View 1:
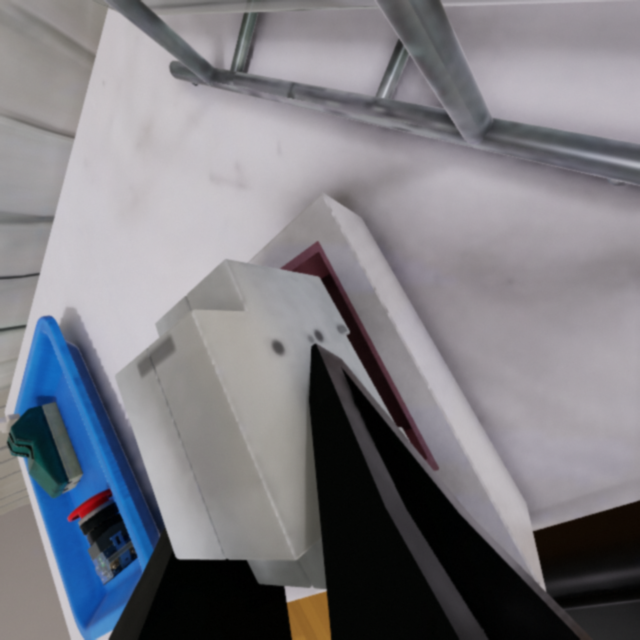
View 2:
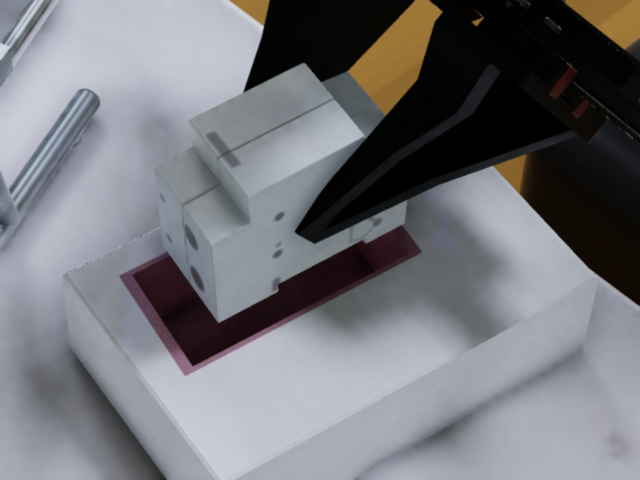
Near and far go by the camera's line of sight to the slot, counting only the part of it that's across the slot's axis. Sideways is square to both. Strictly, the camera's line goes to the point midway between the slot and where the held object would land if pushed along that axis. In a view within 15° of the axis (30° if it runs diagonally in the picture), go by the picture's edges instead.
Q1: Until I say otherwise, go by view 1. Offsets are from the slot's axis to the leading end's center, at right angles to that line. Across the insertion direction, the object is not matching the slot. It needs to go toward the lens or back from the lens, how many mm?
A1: Back from the lens, 2 mm.
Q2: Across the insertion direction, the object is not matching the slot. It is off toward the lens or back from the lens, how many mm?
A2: Toward the lens, 2 mm.
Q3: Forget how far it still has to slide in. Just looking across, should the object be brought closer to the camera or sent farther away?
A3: farther away
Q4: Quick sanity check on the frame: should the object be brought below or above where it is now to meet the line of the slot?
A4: Above
